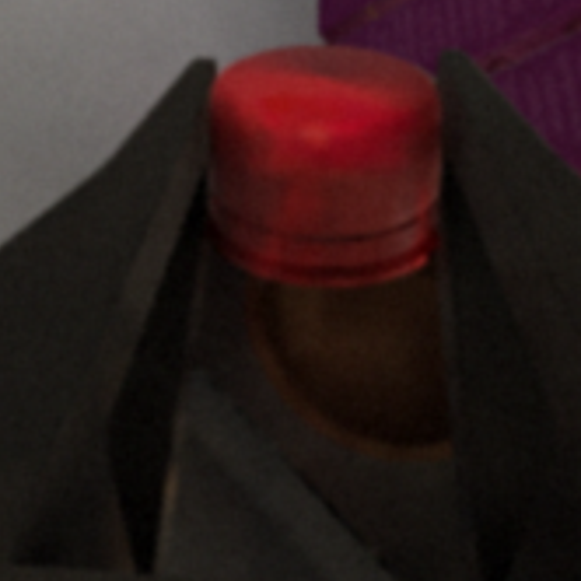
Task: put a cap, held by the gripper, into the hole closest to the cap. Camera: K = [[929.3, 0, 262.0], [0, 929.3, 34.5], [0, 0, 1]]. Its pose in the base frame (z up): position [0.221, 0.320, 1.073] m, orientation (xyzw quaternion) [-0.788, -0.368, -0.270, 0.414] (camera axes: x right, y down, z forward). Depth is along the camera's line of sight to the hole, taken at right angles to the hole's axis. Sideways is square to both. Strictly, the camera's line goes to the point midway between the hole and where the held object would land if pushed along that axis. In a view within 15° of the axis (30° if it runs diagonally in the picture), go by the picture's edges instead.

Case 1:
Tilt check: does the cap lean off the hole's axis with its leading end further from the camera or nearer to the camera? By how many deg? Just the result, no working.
nearer, 20°
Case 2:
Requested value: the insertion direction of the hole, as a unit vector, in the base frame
[0.54, 0.25, -0.81]
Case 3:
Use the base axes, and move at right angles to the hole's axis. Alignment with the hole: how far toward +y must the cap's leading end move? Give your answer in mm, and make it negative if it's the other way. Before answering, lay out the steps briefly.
Move to the right ≈ 13.7 mm, along [0.83, -0.02, 0.55]
Move further from the camera ≈ 3.4 mm, along [-0.12, 0.97, 0.22]
y: 13.7 × -0.02 + 3.4 × 0.97 = 3.0 mm
=> 3.0
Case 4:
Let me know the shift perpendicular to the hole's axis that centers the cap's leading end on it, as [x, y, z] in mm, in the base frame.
[11.0, 3.0, 8.3]
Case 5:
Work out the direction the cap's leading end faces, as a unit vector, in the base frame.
[0.80, -0.10, -0.59]
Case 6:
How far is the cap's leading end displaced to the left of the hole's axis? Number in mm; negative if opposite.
13.7
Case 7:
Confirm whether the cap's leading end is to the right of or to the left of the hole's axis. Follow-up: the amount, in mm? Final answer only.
left, 13.7 mm
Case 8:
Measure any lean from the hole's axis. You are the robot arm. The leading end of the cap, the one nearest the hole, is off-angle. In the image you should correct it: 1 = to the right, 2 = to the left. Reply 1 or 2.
2
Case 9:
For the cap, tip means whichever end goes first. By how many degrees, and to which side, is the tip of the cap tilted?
20° to the right
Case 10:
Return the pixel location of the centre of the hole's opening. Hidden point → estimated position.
(387, 313)
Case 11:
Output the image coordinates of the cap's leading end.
(323, 221)
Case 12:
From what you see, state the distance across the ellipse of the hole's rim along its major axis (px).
272 px
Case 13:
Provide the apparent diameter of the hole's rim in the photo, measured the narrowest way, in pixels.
221 px
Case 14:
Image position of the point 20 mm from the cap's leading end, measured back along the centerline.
(325, 83)
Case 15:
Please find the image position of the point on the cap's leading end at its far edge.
(366, 171)
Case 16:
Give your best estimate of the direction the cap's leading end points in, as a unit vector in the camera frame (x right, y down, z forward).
[0.00, 0.95, 0.32]
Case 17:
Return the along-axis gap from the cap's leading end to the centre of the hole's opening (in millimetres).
17.2 mm
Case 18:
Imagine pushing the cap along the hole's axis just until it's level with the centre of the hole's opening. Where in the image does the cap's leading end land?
(296, 286)
